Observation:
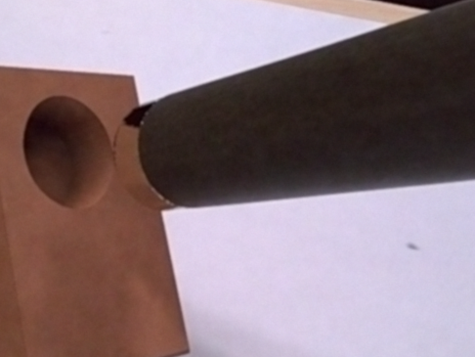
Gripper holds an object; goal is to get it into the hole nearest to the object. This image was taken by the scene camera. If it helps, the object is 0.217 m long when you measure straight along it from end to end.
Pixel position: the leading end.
(155, 155)

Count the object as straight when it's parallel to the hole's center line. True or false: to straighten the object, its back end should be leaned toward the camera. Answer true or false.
false

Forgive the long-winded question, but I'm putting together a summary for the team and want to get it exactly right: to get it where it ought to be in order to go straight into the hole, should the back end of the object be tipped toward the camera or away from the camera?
Away

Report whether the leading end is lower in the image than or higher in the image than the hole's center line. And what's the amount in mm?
6 mm lower

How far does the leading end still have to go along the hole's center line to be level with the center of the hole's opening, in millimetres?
17 mm

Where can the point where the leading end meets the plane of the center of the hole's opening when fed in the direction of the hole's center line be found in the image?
(90, 180)

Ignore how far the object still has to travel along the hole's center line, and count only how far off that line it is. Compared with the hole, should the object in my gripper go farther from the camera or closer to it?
It should go closer to the camera.

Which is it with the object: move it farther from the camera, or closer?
Move it closer to the camera, 2 mm.

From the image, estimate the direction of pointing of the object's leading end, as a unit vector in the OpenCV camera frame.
[-0.56, 0.20, 0.81]

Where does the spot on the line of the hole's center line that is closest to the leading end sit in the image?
(134, 124)

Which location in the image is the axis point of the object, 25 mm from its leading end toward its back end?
(248, 132)

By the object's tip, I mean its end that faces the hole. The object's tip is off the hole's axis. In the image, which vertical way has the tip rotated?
Up

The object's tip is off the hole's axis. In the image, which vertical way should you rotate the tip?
Down

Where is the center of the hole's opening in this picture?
(70, 151)
